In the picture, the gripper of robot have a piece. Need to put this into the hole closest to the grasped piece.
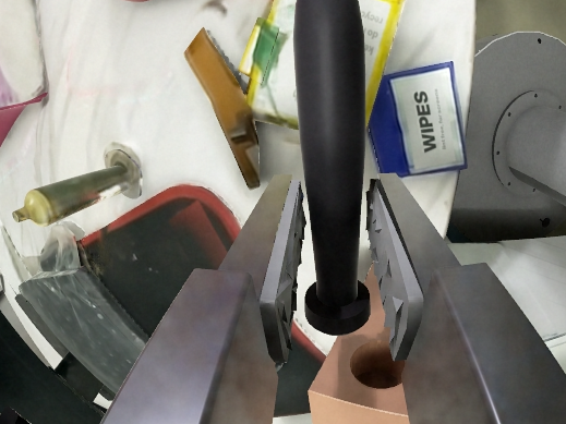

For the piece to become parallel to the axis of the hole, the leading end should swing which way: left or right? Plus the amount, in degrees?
1° left
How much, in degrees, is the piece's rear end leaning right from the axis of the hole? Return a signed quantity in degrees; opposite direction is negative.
-1
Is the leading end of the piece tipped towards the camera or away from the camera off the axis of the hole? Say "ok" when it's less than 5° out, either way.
ok
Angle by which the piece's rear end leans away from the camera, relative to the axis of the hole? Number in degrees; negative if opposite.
-1
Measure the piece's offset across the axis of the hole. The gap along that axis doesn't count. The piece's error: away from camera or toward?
Toward the camera.
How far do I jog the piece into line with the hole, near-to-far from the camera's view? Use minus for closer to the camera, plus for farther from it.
+6.7 mm
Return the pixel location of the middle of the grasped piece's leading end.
[337, 315]
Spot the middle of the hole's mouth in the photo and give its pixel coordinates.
[381, 363]
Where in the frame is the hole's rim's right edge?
[412, 363]
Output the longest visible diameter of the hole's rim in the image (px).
63
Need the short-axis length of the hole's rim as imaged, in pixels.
48
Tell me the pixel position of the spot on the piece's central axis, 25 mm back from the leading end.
[335, 247]
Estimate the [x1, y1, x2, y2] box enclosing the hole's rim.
[349, 340, 412, 388]
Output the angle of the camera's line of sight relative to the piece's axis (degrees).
42
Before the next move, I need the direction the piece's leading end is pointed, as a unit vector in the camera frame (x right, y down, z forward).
[0.05, 0.95, 0.31]
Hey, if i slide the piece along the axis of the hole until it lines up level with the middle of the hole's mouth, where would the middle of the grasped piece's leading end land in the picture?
[337, 374]
